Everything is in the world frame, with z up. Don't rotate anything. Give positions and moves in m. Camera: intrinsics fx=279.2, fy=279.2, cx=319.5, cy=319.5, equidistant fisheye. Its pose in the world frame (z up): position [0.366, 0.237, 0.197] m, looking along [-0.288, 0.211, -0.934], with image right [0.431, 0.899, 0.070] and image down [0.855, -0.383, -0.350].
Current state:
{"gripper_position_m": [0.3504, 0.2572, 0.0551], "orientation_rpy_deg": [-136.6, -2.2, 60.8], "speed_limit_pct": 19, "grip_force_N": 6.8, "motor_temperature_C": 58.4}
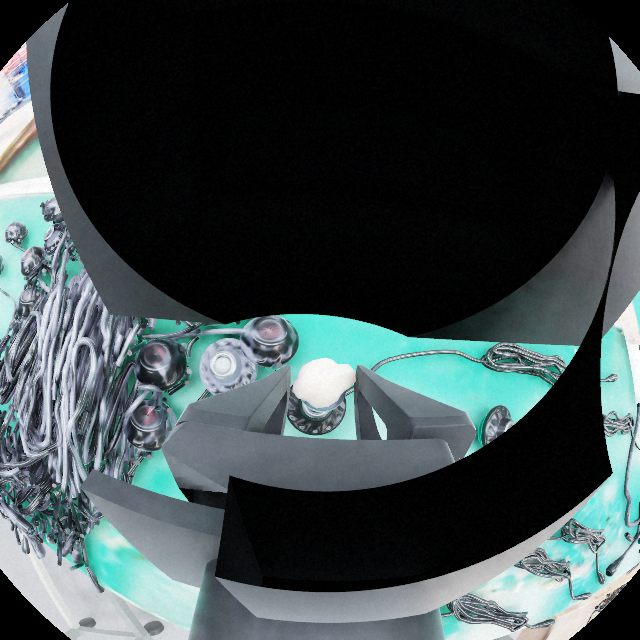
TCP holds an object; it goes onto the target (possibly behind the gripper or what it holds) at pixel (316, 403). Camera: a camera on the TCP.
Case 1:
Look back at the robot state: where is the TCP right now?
[0.3504, 0.2572, 0.0551]
